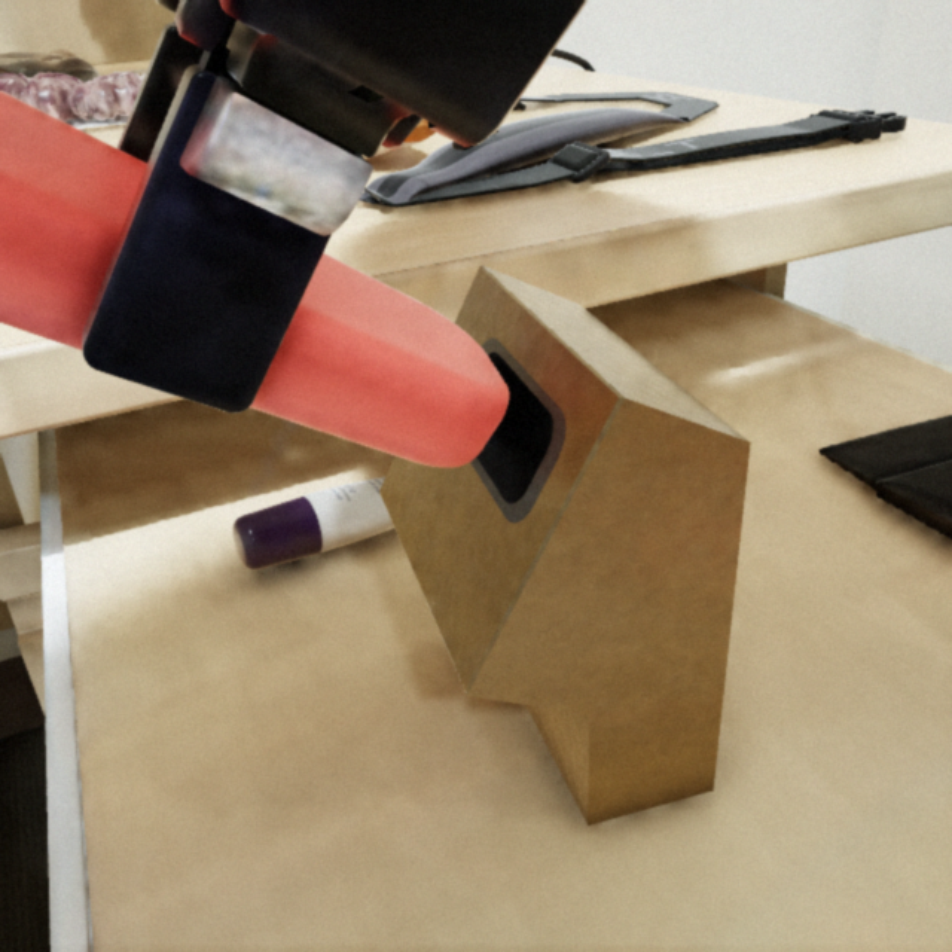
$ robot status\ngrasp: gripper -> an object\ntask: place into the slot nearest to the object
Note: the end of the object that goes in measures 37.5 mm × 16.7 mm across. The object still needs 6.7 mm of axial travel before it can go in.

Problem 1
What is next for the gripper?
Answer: Swing the object's tail end 4° toward the bottom of the picture and 5° away from the viewer, pivoting on its leading end. Twist it 6° anticlockwise, as seen from its tail end. Move the object 2 mm toward the bottom of the picture and 4 mm away from the viewer. Then push it straight in.
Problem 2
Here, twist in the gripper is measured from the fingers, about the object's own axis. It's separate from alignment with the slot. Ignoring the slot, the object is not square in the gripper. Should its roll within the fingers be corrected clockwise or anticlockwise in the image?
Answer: Anticlockwise
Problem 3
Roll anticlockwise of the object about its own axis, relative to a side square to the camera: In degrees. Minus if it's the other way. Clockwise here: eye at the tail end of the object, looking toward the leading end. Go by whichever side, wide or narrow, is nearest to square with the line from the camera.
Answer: -20
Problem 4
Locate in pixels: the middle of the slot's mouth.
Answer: (500, 422)
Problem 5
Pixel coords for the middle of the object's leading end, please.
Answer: (481, 404)
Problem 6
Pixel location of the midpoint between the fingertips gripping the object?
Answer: (154, 322)
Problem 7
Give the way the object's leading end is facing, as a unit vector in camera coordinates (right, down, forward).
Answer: [0.80, 0.30, 0.52]
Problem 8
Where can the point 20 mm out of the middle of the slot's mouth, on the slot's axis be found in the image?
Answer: (403, 391)
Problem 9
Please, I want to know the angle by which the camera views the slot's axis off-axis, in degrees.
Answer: 63°
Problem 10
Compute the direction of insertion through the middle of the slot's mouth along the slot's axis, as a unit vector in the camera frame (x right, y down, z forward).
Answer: [0.86, 0.24, 0.44]
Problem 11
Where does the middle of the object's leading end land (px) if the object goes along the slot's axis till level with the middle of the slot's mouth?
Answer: (513, 414)
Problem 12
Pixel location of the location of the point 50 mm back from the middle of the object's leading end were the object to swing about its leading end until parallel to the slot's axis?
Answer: (202, 314)
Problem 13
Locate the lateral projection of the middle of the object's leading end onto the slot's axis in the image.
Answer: (468, 412)
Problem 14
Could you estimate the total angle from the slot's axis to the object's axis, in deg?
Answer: 6°
